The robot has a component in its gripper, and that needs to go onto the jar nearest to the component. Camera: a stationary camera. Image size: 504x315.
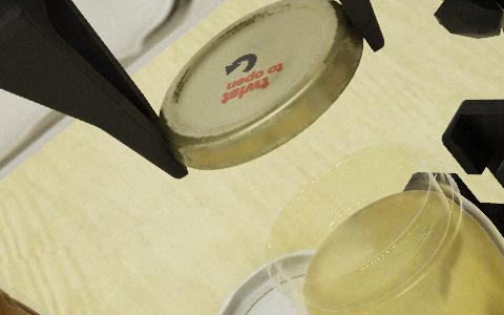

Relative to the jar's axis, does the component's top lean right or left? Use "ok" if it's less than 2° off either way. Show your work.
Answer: Leading end at (266, 91)
10 mm back along its center line: (245, 62)
If it were straight, that would be at (245, 62)
The difference has a component of 0.3 px right
At about 4.06 px/mm, that's 0.3 / 4.06 = 0.1 mm
Its top leans asin(0.1 / 10) = 1° that way, so its leading end points left
Answer: ok
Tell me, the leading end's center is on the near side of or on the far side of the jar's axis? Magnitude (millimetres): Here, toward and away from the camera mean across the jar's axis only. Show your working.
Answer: Leading end at (266, 91), jar at (348, 212)
Gap along the axis ≈ 31.6 mm
Pushed straight on, it lands at (330, 179)
Its miss has a component of 36.6 px to the far side
Scale that way ≈ 2.07 px/mm
Offset = 36.6 / 2.07 = 17.7 mm
Answer: far side, 17.7 mm
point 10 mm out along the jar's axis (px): (328, 184)
